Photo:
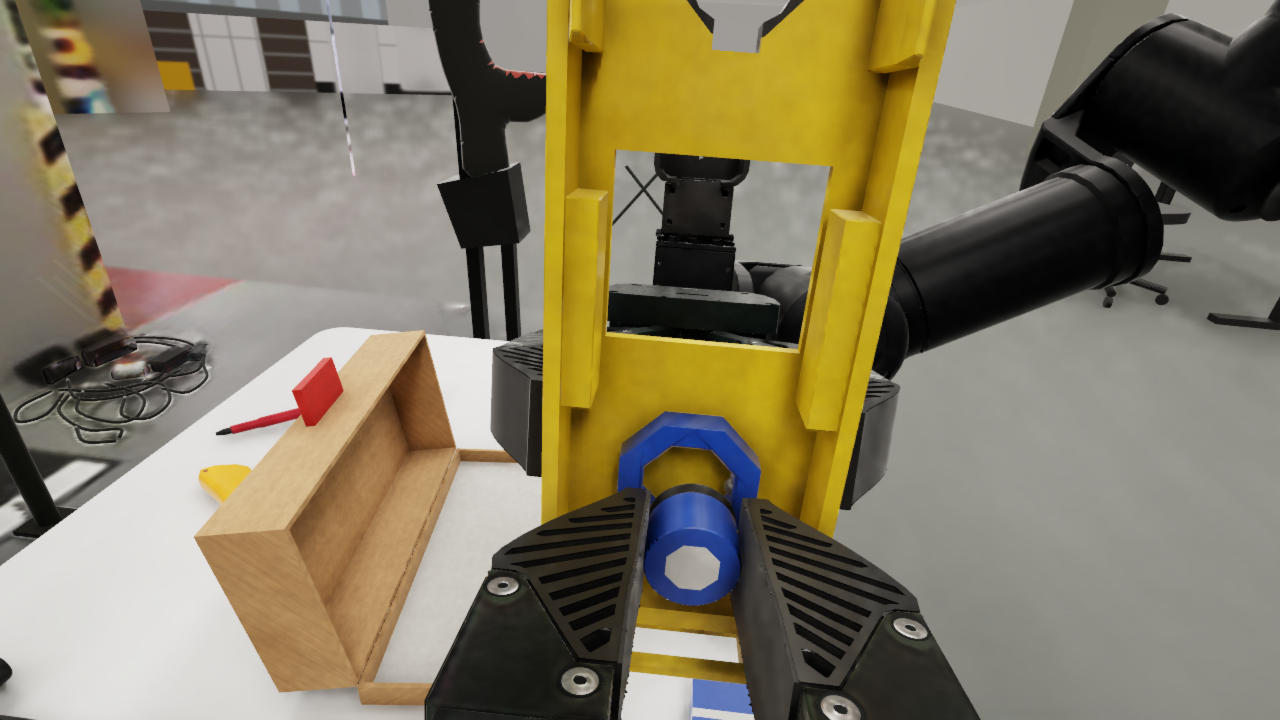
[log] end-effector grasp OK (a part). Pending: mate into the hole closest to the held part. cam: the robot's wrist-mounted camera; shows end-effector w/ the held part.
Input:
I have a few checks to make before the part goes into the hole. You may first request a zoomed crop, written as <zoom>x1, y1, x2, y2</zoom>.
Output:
<zoom>610, 400, 800, 590</zoom>
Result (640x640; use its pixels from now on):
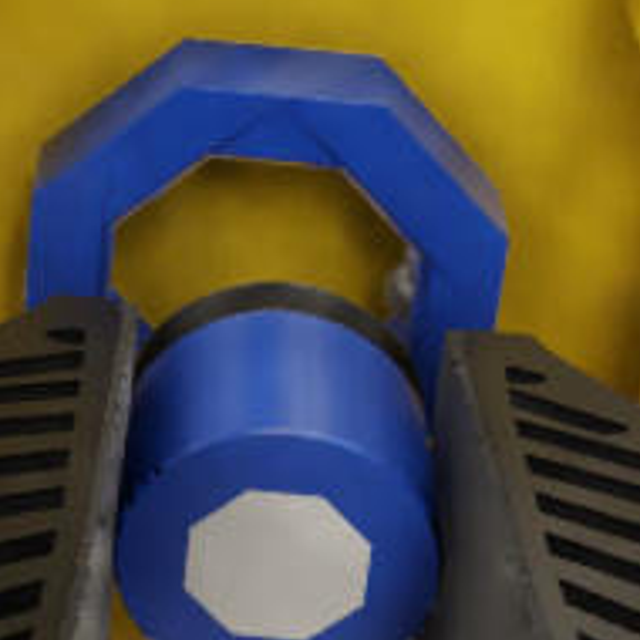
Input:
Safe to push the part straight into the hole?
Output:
No. Move the part 1 mm left and 5 mm closer to the camera. Then slide it straight in.
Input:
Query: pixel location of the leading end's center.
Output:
(273, 389)
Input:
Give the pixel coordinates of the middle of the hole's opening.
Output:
(258, 303)
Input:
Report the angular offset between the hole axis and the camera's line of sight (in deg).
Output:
34
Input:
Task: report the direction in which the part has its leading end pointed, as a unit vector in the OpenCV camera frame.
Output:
[0.06, -0.37, 0.93]
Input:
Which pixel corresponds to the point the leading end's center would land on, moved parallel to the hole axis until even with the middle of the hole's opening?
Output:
(272, 354)
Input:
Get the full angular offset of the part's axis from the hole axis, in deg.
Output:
0
